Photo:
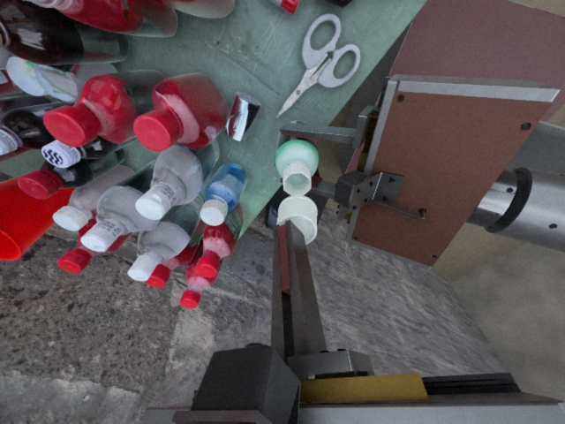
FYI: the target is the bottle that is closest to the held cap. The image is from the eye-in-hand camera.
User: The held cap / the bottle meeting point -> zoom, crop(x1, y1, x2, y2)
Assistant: crop(240, 170, 340, 270)
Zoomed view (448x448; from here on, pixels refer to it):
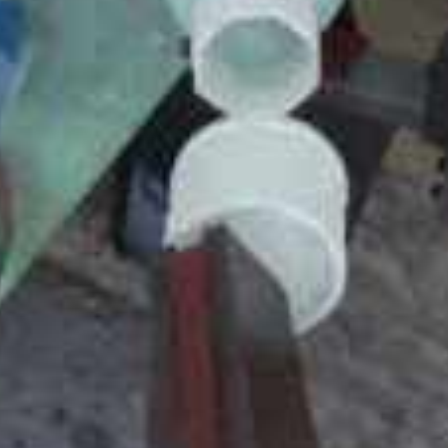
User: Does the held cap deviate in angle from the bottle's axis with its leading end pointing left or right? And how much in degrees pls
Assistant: 3.1° right
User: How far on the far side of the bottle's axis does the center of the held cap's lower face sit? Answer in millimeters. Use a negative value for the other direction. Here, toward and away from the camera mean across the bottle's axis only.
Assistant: 11
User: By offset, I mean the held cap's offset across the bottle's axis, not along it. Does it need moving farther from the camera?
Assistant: No.
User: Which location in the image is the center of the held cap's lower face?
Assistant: [259, 183]
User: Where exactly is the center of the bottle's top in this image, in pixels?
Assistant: [255, 66]
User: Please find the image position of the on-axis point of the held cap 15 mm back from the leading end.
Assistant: [255, 233]
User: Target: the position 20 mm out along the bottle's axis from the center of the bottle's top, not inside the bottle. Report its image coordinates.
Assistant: [256, 125]
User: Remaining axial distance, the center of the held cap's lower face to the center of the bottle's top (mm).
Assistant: 22 mm
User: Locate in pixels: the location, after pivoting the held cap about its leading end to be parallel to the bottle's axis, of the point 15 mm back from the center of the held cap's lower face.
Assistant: [260, 238]
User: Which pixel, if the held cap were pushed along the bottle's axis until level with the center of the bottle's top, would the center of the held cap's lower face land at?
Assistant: [257, 114]
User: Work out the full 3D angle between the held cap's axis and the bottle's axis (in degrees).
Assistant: 4.8
